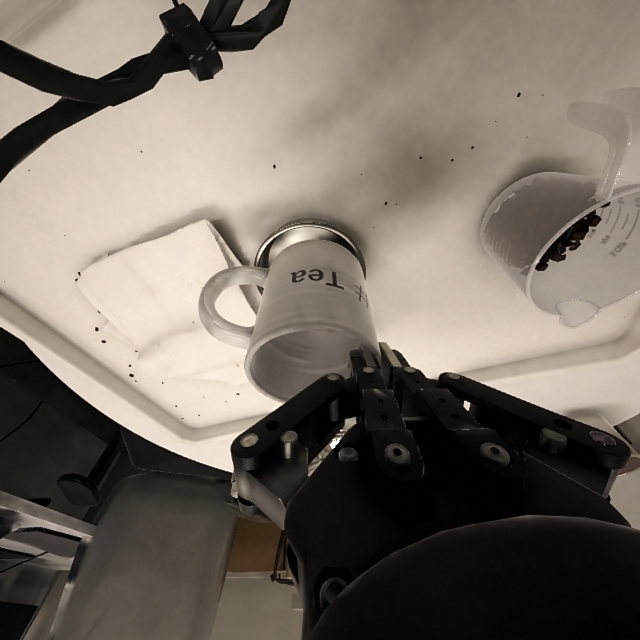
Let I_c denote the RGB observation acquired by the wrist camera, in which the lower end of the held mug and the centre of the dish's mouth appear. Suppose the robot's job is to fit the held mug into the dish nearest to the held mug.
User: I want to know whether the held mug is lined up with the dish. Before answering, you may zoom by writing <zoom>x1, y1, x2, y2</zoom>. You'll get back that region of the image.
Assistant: <zoom>200, 180, 430, 410</zoom>
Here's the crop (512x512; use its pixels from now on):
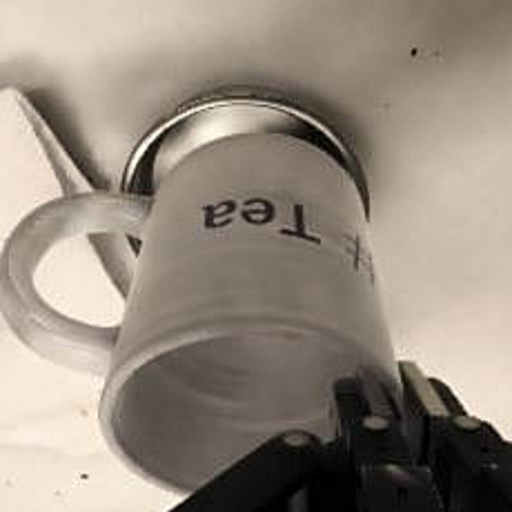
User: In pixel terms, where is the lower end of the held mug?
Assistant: [258, 229]
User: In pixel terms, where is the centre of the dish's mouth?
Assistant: [244, 219]
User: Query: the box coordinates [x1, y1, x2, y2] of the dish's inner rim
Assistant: [129, 105, 357, 308]
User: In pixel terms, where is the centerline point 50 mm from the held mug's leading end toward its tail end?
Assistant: [256, 318]
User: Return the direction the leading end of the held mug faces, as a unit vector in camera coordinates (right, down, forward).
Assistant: [0.00, -0.69, 0.73]
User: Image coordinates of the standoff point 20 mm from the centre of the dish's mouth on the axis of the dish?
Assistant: [242, 247]
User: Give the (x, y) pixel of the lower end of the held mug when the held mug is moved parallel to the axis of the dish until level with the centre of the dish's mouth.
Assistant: [258, 221]
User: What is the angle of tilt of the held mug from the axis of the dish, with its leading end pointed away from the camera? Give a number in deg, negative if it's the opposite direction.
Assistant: -4
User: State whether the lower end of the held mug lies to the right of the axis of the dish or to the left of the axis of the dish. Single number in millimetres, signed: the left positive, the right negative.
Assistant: -5.4
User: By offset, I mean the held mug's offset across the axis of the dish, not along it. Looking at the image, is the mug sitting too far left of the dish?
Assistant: No
